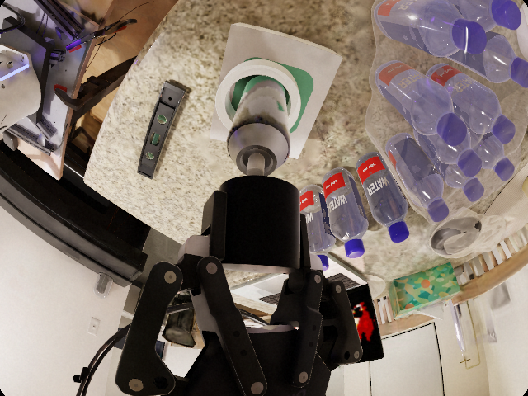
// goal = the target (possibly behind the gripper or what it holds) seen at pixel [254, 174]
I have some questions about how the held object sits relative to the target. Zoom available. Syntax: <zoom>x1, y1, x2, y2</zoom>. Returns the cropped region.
<zoom>180, 110, 310, 240</zoom>
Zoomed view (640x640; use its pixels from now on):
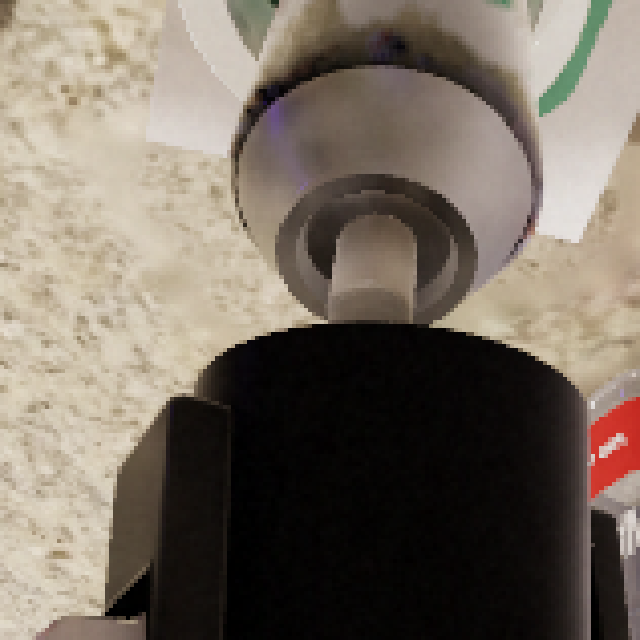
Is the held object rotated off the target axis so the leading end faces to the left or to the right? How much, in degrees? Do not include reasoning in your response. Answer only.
1 deg left
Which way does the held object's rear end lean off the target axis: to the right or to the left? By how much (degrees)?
1 deg right
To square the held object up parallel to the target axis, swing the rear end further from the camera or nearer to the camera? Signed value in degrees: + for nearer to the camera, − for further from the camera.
+20
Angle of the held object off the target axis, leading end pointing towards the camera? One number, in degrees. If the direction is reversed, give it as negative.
+20
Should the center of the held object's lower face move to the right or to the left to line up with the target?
Left
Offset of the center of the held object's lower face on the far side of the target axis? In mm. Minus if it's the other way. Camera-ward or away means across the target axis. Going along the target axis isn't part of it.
+2.6
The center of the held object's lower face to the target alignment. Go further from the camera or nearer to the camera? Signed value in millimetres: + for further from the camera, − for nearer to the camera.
-2.6
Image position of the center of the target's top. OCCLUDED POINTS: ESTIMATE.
(368,319)
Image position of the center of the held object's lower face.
(390,417)
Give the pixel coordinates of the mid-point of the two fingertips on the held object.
(376,471)
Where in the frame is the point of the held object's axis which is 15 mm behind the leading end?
(383,527)
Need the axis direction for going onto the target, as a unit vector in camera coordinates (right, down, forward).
[0.04, -0.72, 0.69]
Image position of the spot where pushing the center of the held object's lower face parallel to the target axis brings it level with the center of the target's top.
(397,336)
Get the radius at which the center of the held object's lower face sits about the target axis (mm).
4.9
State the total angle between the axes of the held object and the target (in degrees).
20
